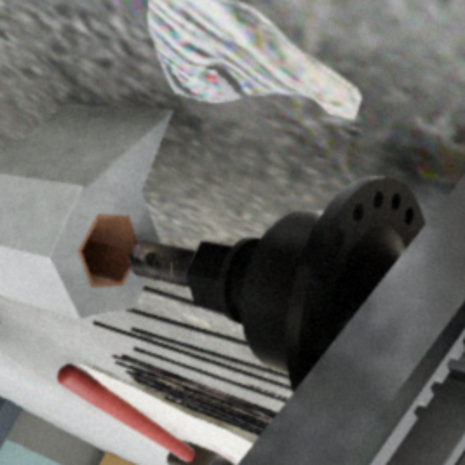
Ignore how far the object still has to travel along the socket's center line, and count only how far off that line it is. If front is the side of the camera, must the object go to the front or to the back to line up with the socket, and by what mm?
To the front, 7 mm.
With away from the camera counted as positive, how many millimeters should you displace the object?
-7 mm
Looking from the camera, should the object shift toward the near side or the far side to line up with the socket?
Near side
